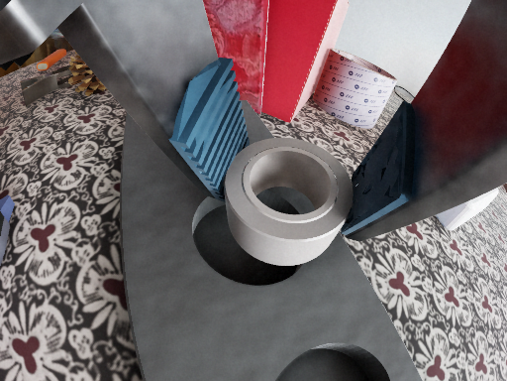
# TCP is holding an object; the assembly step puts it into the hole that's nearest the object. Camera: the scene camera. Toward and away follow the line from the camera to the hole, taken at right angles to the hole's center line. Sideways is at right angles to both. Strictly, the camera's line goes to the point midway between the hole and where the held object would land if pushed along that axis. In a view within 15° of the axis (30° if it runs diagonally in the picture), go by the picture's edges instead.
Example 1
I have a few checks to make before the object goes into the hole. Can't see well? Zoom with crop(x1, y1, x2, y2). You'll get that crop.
crop(130, 120, 390, 380)
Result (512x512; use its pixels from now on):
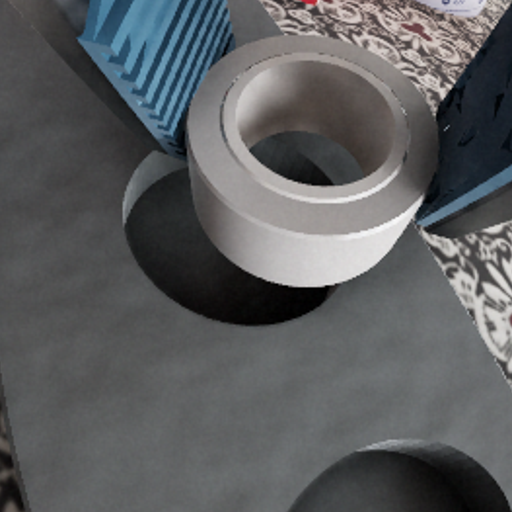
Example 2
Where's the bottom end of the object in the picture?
[301, 183]
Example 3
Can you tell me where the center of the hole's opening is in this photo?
[242, 214]
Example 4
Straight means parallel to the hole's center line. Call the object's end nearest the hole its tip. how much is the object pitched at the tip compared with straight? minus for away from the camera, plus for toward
-10.8°
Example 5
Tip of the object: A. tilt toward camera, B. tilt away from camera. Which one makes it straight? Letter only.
A
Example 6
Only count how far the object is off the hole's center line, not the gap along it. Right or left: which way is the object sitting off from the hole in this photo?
right
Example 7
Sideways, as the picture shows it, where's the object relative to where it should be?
Too far right
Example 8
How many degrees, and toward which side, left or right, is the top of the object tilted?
7.5 degrees, left
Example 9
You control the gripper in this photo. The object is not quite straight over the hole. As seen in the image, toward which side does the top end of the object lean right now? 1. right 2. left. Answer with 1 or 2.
2
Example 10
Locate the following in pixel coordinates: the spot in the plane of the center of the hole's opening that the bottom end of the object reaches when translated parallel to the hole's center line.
[291, 205]
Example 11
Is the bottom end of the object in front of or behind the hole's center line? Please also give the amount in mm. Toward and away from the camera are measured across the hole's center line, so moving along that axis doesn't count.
Behind, 7 mm
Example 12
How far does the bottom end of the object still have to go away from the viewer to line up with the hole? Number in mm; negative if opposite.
-7
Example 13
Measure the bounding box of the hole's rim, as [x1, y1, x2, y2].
[122, 129, 353, 325]
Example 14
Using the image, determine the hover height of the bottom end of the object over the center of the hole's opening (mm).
7 mm
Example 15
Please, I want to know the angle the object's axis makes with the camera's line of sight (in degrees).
33.0°
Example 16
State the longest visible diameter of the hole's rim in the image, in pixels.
236 px
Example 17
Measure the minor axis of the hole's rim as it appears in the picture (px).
189 px
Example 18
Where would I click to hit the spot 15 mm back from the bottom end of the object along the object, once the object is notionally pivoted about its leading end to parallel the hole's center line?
[330, 125]
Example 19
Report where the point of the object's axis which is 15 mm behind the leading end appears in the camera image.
[314, 132]
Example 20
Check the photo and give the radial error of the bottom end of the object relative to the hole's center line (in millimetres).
10 mm
